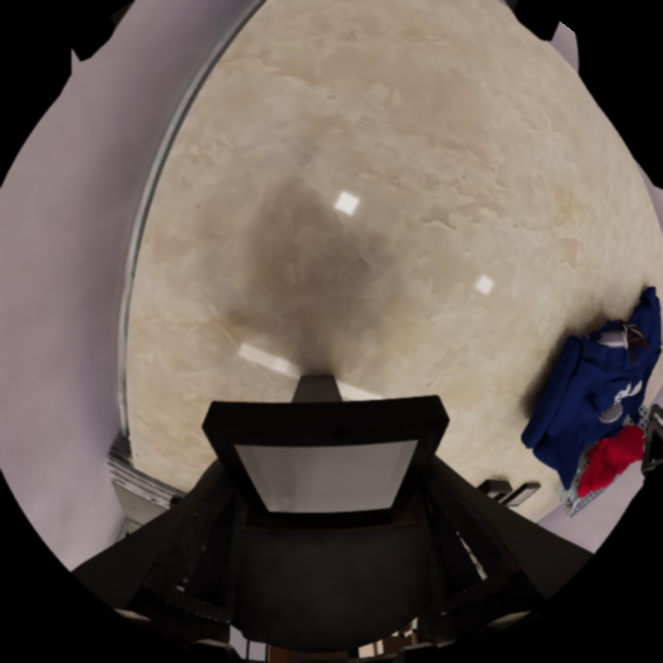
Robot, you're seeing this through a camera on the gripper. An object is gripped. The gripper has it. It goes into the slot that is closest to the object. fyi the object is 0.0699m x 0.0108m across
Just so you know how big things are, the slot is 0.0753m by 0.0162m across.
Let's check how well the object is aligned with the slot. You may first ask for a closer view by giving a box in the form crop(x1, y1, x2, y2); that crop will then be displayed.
crop(200, 310, 500, 610)
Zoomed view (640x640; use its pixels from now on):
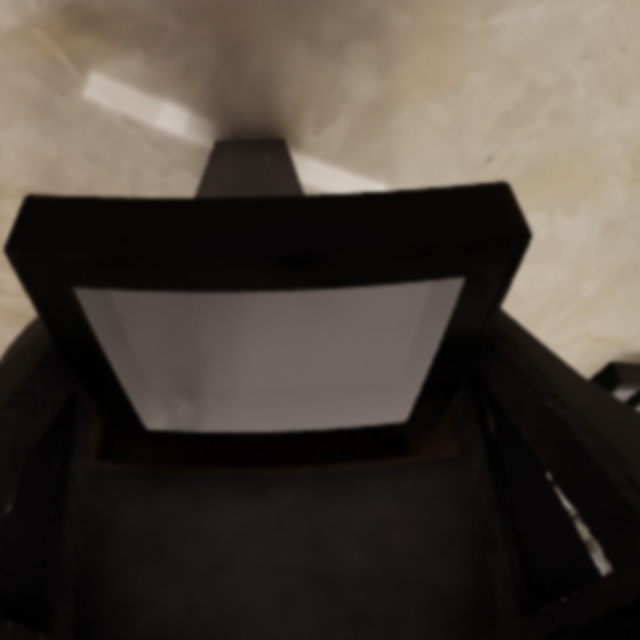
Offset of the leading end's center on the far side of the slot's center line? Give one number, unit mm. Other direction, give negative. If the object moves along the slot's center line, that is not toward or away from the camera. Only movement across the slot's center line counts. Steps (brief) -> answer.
Leading end at (276, 423), slot at (247, 436)
Gap along the axis ≈ 3.1 mm
Pushed straight in, it lands at (276, 429)
Its miss has a component of 5.2 px away from the camera
Scale that way ≈ 3.75 px/mm
Offset = 5.2 / 3.75 = 1.4 mm
Answer: 1.4
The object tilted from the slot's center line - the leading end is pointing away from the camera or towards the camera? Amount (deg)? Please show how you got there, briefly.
Leading end at (276, 423)
50 mm back along its center line: (270, 307)
If it were straight, that would be at (268, 286)
The difference has a component of 20.4 px towards the camera
At about 4.86 px/mm, that's 20.4 / 4.86 = 4.2 mm
Its tail end leans asin(4.2 / 50) = 5° that way, so its leading end points away from the camera
Answer: Away, 5 degrees
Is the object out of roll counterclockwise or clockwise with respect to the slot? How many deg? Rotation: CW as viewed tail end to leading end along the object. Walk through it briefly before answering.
Across its leading end, its midline runs from (121, 419) to (431, 410)
Matched to the slot, that would run from (121, 419) to (431, 409)
So it's rolled about 0°
Answer: 0 degrees
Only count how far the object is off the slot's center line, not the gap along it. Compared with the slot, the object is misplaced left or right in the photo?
Right
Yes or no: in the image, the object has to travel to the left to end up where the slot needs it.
Yes
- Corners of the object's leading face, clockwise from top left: (124, 399), (427, 390), (435, 430), (118, 440)
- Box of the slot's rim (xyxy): [79, 395, 420, 458]
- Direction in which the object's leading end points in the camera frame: [0.01, 0.86, 0.51]
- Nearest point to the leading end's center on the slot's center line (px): (246, 431)
